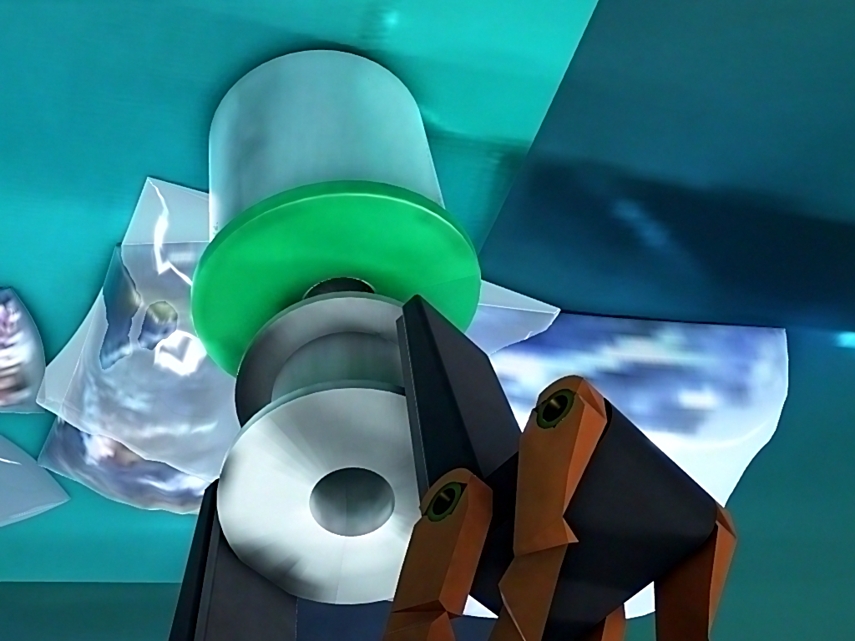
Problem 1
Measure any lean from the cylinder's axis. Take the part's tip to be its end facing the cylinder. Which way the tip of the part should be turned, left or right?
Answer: It should be turned to the left.
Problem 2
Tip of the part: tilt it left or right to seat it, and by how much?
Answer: Left by 4°
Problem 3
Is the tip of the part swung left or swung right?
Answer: It's swung right.
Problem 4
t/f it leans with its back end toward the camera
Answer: true
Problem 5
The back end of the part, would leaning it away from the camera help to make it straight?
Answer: Yes
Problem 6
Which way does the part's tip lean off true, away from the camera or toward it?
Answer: Away
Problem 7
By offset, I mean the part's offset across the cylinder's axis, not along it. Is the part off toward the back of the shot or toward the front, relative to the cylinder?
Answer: Toward the back
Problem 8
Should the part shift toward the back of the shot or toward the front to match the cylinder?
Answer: Toward the front
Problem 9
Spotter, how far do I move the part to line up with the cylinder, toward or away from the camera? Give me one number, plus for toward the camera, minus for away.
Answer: +11 mm
